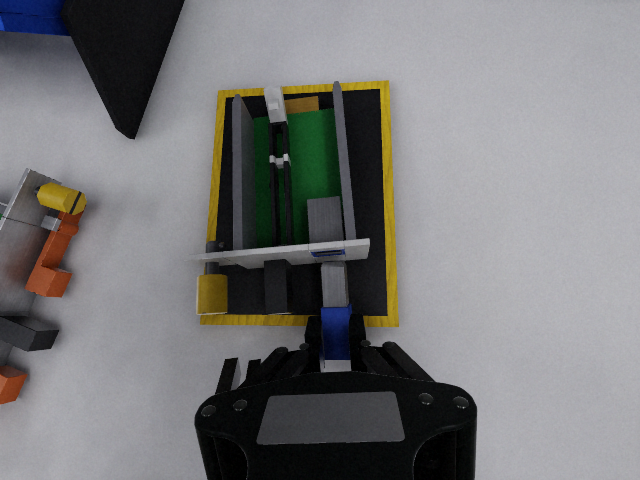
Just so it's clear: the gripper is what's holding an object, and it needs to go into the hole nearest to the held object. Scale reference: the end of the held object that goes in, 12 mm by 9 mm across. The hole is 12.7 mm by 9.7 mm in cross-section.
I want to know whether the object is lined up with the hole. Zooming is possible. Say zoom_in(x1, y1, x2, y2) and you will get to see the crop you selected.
zoom_in(270, 220, 380, 330)
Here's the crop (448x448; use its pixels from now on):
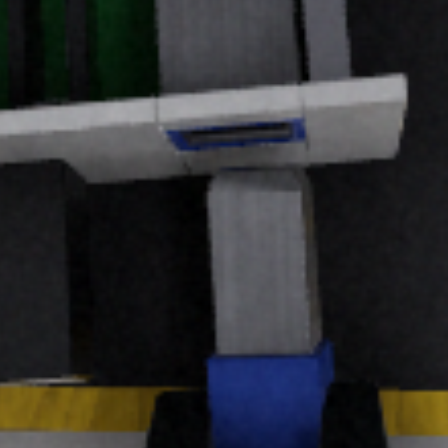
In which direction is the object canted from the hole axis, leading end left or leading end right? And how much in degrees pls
right, 0.7°
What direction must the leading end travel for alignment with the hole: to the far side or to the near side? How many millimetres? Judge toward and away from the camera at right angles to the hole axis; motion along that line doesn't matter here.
Hard to tell from this view: somewhere between 12.0 mm to the near side and 1.0 mm to the near side. I'd look again from closer, or from another side.
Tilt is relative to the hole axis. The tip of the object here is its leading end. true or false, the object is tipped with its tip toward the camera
true
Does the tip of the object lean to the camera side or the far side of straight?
It leans to the camera side, by 12.9°.
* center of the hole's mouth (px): (237, 136)
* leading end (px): (258, 166)
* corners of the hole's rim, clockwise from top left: (179, 132), (289, 122), (292, 139), (188, 148)
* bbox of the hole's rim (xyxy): [179, 122, 292, 148]
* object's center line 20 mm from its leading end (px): (268, 324)
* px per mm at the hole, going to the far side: 1.6
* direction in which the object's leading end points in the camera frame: [-0.07, -1.00, 0.02]
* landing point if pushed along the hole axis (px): (255, 138)
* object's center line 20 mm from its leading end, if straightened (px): (270, 326)
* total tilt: 12.9°
